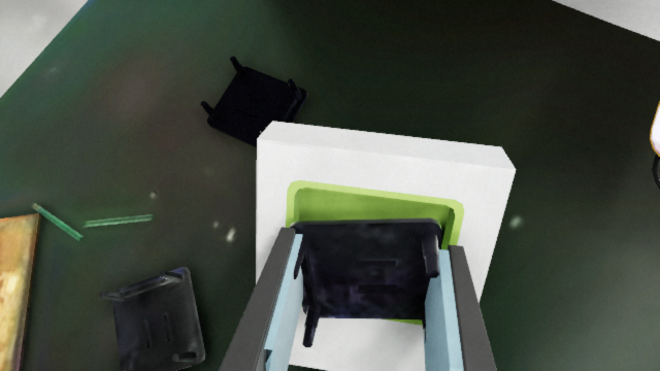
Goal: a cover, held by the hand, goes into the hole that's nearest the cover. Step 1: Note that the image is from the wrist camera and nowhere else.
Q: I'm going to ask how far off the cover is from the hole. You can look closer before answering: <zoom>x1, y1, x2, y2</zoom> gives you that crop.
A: <zoom>170, 31, 510, 371</zoom>
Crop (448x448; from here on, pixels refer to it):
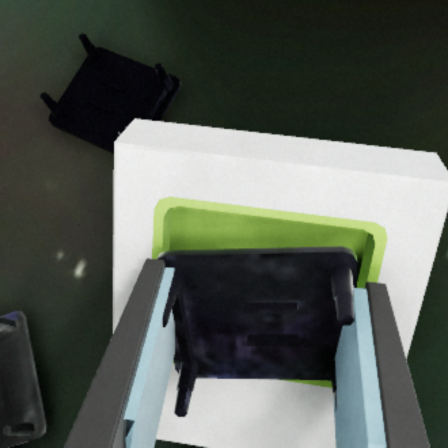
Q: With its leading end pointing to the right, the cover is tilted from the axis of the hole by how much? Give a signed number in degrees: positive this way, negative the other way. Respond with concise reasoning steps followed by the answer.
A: Leading end at (259, 313)
10 mm back along its center line: (257, 345)
If it were straight, that would be at (256, 340)
The difference has a component of 1.0 px to the right
At about 4.54 px/mm, that's 1.0 / 4.54 = 0.2 mm
Its back end leans asin(0.2 / 10) = 1° that way, so its leading end points to the left
=> -1
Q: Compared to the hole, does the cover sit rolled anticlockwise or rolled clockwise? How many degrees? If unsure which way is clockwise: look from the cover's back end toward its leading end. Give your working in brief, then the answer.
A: Across its leading end, its midline runs from (168, 314) to (355, 313)
Matched to the hole, that would run from (167, 302) to (353, 325)
So it's rolled about 10° anticlockwise
=> Anticlockwise, 10 degrees
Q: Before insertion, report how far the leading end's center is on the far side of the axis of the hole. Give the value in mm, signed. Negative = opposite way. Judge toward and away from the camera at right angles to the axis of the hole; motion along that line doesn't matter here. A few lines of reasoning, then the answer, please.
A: Leading end at (259, 313), hole at (258, 298)
Gap along the axis ≈ 5.2 mm
Pushed straight in, it lands at (260, 301)
Its miss has a component of 2.7 px further from the camera
Scale that way ≈ 3.44 px/mm
Offset = 2.7 / 3.44 = 0.8 mm
=> +0.8
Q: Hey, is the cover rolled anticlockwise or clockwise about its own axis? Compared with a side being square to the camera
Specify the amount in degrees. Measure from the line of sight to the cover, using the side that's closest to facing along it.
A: Anticlockwise, 7 degrees
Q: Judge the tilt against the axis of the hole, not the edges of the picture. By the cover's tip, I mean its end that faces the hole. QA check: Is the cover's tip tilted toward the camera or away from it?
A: The tip is tilted 8° toward the camera.
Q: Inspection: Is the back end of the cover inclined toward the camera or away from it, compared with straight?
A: The back end is inclined 8° away from the camera.
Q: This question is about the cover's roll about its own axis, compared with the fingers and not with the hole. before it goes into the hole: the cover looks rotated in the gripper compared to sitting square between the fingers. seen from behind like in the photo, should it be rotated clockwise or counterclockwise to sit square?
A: clockwise
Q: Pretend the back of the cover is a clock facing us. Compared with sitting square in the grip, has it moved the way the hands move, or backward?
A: It has moved backward, 9°.
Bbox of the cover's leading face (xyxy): [154, 244, 356, 372]
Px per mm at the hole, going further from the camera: 3.4
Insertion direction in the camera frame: [0.13, -0.41, 0.90]
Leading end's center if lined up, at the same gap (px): (257, 310)
